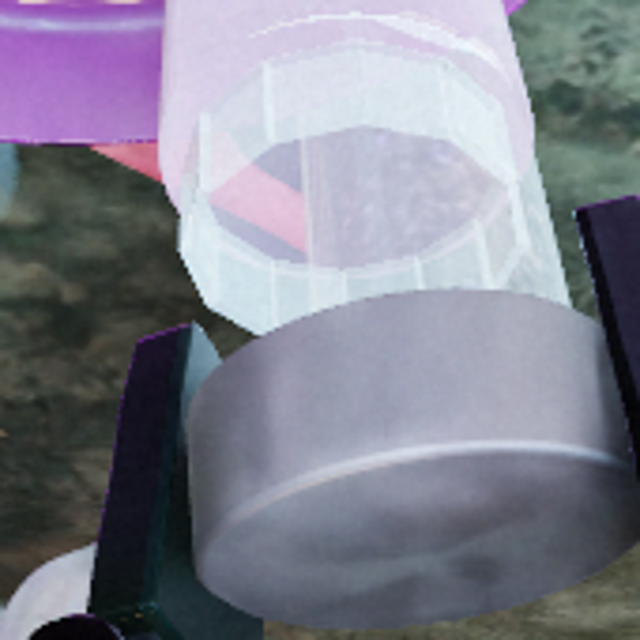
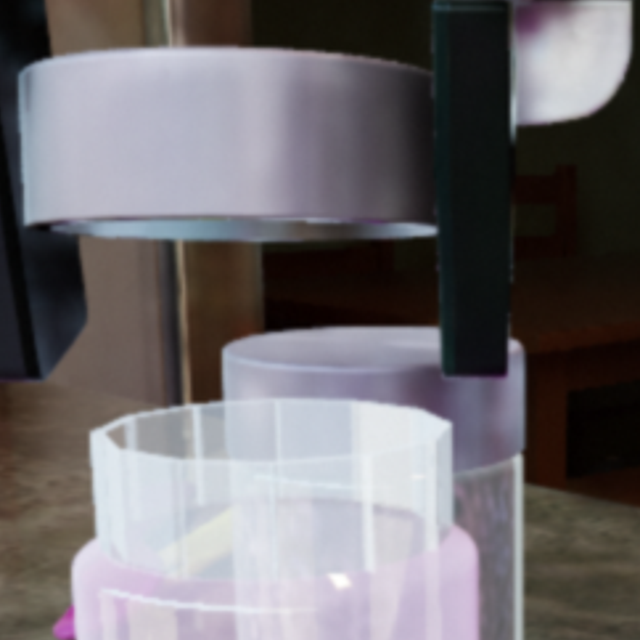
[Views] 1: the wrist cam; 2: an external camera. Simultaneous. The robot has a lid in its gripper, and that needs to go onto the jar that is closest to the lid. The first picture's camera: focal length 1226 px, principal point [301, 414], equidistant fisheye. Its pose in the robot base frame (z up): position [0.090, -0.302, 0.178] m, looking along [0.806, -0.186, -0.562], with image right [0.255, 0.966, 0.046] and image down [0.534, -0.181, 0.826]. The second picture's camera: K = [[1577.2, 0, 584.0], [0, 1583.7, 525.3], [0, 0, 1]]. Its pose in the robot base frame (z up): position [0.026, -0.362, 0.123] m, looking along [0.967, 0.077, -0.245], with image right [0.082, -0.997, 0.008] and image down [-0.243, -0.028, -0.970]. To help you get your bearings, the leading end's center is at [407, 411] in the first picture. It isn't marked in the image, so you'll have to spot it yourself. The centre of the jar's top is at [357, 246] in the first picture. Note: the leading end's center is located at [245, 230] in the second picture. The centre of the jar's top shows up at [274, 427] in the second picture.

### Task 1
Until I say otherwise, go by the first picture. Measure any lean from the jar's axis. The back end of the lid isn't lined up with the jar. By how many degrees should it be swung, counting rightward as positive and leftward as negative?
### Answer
-2°
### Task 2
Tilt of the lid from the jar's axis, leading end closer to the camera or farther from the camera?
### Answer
closer
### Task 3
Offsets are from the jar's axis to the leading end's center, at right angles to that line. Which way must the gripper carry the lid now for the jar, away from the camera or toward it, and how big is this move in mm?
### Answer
Toward the camera, 2.1 mm.
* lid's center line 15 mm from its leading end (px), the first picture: [429, 555]
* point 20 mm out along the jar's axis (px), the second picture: [266, 233]
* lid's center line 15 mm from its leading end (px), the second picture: [240, 80]
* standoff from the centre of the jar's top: 20.0 mm
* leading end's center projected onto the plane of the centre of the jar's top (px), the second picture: [253, 422]
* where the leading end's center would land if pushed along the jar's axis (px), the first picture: [389, 256]
